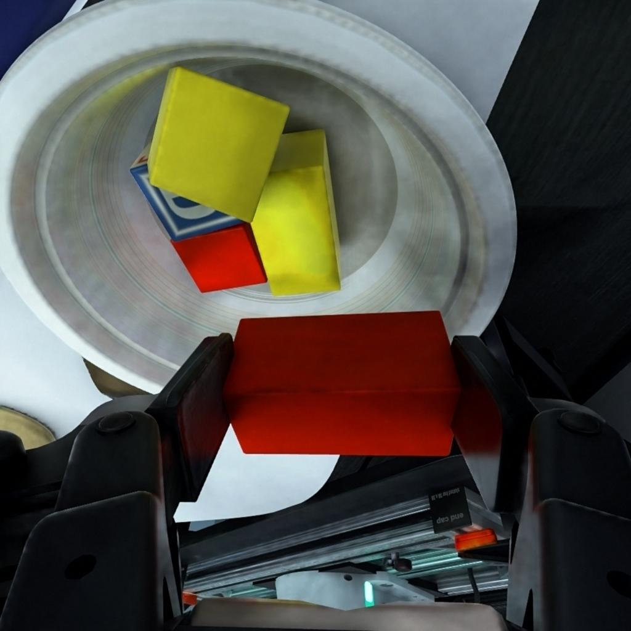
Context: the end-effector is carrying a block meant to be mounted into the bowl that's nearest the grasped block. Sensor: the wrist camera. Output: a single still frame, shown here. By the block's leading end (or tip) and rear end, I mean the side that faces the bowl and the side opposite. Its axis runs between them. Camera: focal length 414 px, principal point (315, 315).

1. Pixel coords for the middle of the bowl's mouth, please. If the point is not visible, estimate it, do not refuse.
(254, 297)

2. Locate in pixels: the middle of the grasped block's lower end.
(340, 348)

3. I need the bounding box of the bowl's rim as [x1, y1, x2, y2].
[11, 46, 482, 409]

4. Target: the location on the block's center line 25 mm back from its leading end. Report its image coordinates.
(340, 414)

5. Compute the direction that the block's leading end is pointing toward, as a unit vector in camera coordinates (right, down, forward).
[0.05, -0.64, 0.76]

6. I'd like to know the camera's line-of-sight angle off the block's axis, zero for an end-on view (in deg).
44 degrees

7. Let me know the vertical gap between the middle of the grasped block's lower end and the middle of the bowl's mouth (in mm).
13.9 mm

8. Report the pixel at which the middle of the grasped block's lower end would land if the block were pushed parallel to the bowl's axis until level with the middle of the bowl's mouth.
(339, 315)

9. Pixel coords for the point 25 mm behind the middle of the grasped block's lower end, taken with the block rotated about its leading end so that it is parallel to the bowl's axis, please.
(341, 421)

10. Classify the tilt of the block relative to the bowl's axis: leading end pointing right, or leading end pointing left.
Right

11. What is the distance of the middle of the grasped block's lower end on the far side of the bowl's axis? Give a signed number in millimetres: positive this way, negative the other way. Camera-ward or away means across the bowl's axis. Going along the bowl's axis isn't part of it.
5.3

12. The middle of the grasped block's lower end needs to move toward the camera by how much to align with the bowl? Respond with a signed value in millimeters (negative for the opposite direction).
5.3

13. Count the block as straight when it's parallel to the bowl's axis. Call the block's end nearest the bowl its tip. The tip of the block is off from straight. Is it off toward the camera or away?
away
